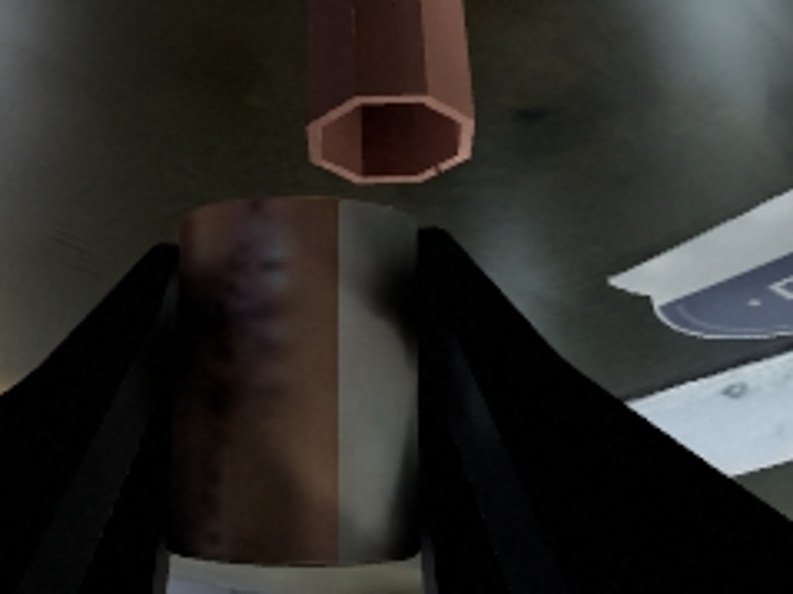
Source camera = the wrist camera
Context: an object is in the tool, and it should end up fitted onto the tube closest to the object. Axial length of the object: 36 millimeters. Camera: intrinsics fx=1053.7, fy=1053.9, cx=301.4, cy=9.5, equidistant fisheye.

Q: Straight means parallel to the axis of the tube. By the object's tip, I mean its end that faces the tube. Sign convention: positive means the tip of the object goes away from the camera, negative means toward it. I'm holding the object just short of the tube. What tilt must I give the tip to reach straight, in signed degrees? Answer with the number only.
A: 14
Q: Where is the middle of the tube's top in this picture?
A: (391, 142)
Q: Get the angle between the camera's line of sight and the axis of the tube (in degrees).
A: 58°
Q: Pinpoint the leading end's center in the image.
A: (298, 223)
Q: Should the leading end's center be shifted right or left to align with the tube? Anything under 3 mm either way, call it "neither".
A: right
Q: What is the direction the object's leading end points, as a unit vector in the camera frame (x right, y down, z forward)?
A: [0.01, -0.91, 0.41]
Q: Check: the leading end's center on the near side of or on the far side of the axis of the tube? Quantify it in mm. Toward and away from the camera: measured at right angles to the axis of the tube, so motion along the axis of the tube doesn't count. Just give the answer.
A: near side, 4.2 mm
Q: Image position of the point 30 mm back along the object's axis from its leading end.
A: (294, 502)
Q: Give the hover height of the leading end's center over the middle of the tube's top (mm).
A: 12.8 mm
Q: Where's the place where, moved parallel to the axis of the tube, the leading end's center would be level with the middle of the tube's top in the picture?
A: (299, 124)
